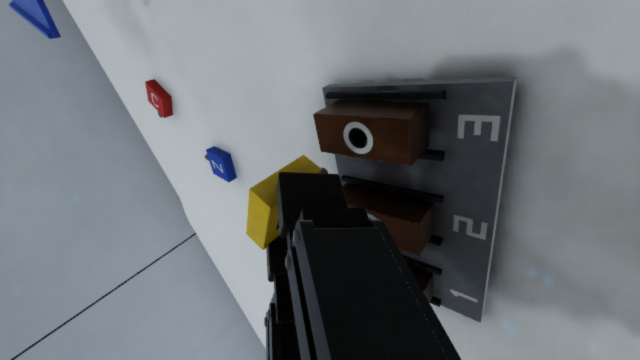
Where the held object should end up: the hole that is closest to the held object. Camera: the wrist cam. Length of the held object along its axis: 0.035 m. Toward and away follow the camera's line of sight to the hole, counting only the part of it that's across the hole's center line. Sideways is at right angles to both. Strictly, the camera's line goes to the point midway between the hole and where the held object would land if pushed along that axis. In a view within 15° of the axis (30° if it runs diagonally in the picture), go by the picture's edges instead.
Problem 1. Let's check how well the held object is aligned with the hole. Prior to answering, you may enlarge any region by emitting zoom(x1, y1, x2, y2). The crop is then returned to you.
zoom(300, 100, 400, 200)
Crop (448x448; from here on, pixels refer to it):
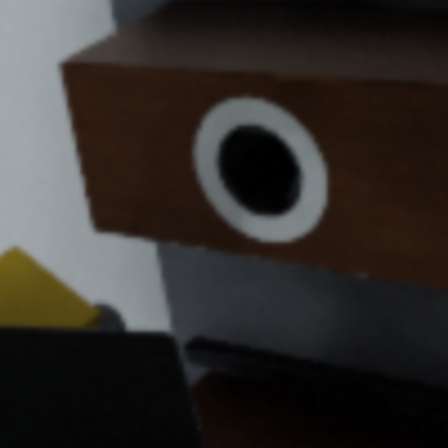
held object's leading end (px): [109, 324]
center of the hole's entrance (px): [259, 171]
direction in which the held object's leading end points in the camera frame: [0.63, -0.47, 0.62]
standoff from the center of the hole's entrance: 17 mm
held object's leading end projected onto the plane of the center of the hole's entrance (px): [213, 242]
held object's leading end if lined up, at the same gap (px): [151, 251]
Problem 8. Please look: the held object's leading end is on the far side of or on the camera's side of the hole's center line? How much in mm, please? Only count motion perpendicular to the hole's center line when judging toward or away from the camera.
10 mm to the far side
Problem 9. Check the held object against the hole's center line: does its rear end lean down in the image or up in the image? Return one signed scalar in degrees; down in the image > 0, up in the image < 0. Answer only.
-1.1
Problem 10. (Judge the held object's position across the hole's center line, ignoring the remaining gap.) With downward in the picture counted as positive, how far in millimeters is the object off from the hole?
+3 mm
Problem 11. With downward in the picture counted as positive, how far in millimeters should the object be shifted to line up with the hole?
-3 mm
